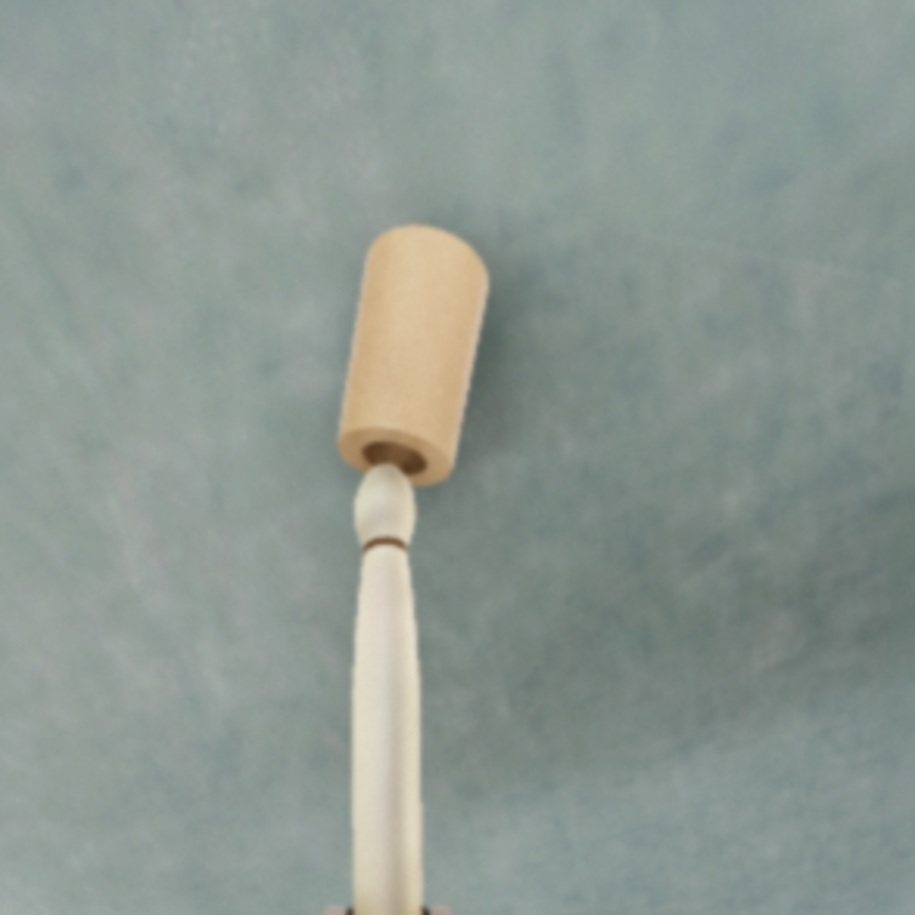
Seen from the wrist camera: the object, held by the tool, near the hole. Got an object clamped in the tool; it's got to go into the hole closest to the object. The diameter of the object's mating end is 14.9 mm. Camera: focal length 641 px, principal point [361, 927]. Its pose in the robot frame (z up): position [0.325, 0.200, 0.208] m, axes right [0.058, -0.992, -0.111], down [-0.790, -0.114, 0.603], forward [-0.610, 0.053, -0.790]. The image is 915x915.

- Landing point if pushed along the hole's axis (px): [385, 462]
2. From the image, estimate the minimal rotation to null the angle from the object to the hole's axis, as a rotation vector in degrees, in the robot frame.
[-6, -18, -10]
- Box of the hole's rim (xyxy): [361, 441, 427, 475]
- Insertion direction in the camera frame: [0.19, -0.95, -0.24]
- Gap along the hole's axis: 2 mm
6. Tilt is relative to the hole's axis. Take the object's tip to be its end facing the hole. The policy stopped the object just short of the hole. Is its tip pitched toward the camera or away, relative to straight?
Its tip is pitched away from the camera.
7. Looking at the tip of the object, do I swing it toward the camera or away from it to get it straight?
Toward
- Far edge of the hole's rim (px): [391, 473]
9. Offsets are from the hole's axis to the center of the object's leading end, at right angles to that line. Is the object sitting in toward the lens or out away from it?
out
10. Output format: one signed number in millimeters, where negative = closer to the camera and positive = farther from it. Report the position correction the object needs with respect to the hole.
-3
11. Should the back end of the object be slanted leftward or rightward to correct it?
It should be slanted leftward.
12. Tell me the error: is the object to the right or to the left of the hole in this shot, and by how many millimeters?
To the left, 2 millimeters
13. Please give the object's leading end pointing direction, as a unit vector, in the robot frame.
[0.74, 0.12, -0.66]
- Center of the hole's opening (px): [394, 459]
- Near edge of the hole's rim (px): [397, 443]
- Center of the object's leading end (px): [384, 470]
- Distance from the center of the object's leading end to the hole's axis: 4 mm
